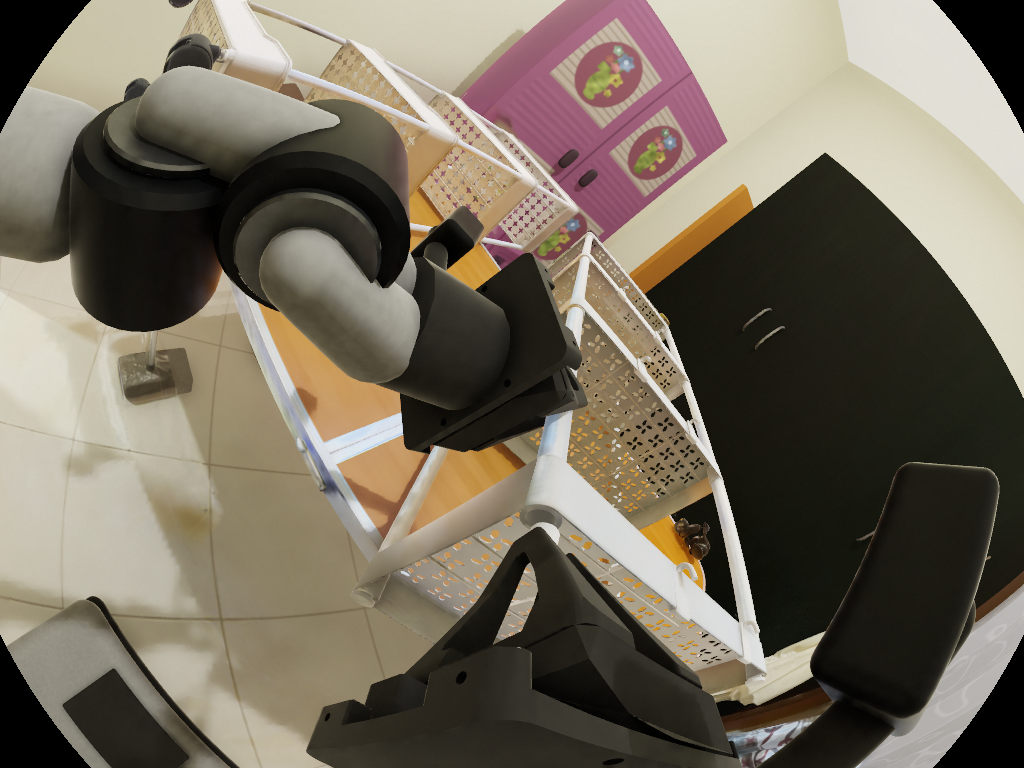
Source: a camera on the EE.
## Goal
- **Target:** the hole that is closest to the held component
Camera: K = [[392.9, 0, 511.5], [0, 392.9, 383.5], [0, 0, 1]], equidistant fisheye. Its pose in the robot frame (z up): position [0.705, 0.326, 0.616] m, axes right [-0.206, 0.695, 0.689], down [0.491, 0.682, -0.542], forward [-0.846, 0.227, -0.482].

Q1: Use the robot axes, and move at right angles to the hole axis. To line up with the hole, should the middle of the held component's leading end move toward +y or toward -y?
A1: -y
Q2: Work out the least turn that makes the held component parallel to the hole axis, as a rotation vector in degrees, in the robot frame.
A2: [0, -2, 2]
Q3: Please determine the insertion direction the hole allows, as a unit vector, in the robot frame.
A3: [-1.00, 0.00, 0.00]
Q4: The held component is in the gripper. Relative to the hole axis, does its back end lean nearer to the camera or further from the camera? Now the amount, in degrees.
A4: 0°
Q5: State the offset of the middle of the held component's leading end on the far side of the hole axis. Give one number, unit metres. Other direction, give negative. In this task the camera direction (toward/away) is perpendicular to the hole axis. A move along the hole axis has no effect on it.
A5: 0.004
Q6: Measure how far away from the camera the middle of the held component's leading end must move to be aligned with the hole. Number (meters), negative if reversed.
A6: -0.004
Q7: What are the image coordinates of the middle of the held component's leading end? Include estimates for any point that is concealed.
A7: (545, 531)
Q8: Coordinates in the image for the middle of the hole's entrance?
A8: (540, 520)
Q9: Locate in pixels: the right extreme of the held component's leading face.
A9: (559, 534)
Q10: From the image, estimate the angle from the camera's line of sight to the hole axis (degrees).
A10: 50°
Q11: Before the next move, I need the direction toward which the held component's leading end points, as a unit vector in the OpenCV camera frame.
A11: [0.26, -0.48, 0.84]
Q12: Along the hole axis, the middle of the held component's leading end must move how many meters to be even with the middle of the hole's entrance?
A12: 0.002 m
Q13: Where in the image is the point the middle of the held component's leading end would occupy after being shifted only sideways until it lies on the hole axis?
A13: (539, 523)
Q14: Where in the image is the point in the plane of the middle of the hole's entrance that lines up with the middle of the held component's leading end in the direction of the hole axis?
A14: (546, 527)
